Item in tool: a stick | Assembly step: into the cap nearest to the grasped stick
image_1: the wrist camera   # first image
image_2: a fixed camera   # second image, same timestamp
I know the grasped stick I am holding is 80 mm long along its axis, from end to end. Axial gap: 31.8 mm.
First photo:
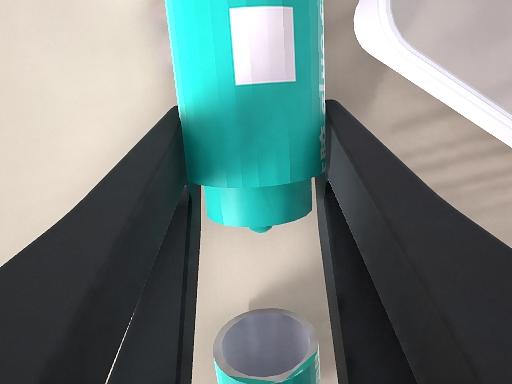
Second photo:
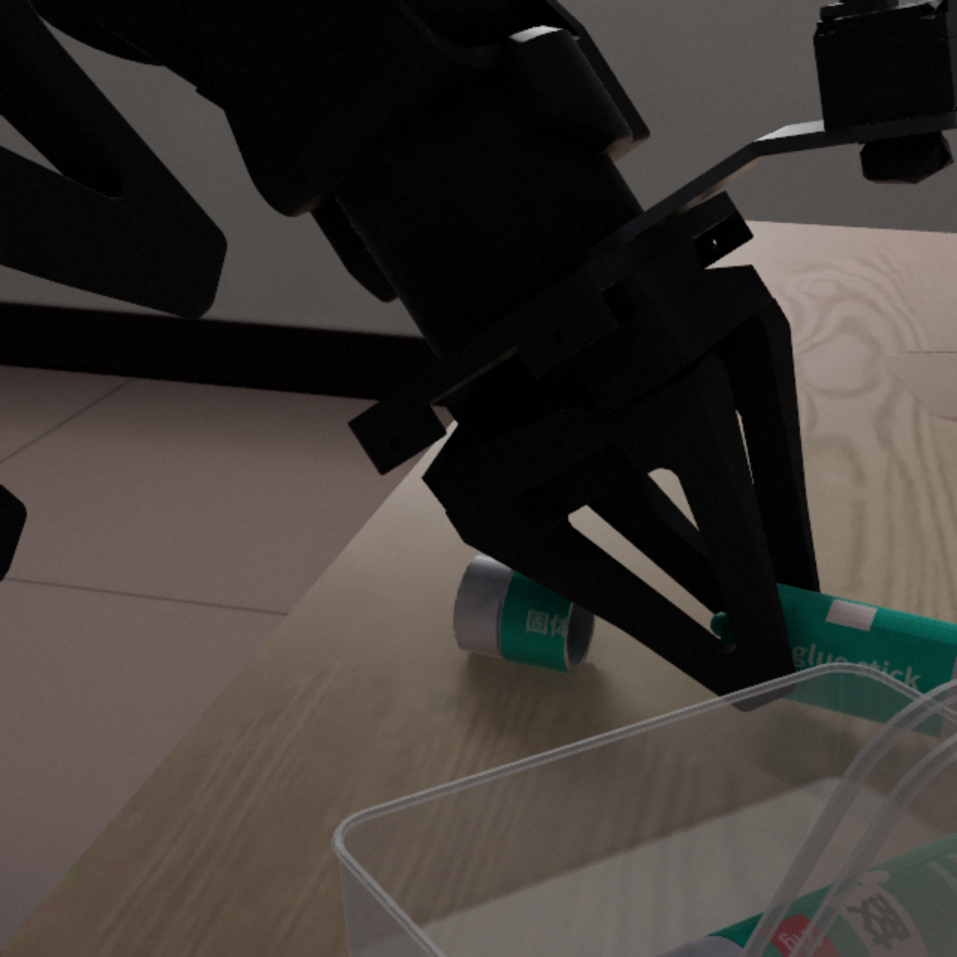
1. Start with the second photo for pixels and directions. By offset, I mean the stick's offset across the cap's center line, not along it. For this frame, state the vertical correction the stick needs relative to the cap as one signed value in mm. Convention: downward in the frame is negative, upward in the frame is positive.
-5.7 mm

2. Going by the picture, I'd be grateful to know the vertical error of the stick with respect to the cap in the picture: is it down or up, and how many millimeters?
Up, 5.7 mm

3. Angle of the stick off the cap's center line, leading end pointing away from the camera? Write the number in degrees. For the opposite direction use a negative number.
0

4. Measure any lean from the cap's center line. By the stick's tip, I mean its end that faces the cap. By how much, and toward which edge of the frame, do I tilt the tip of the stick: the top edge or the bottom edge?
3° toward the bottom edge

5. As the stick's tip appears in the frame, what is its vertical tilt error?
Tip tilted up

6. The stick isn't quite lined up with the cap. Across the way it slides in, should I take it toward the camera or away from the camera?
away

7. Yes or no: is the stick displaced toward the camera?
Yes
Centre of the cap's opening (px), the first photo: x=265, y=341
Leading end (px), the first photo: x=261, y=232
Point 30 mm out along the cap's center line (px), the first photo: x=252, y=226
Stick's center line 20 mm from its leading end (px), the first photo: x=253, y=126
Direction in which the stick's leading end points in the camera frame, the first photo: [0.07, 0.96, 0.27]
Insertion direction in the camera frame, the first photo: [0.10, 0.95, 0.31]
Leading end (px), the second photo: x=710, y=622
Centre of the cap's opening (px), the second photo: x=581, y=623
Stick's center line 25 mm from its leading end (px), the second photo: x=817, y=647
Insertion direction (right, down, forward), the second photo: [-0.93, -0.14, 0.35]
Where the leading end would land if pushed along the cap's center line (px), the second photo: x=579, y=598
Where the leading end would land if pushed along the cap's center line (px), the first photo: x=274, y=364

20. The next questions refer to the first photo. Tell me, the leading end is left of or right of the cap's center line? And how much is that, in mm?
1.5 mm right

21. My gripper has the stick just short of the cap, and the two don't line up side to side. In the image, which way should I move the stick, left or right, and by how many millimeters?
Left, 1.5 mm
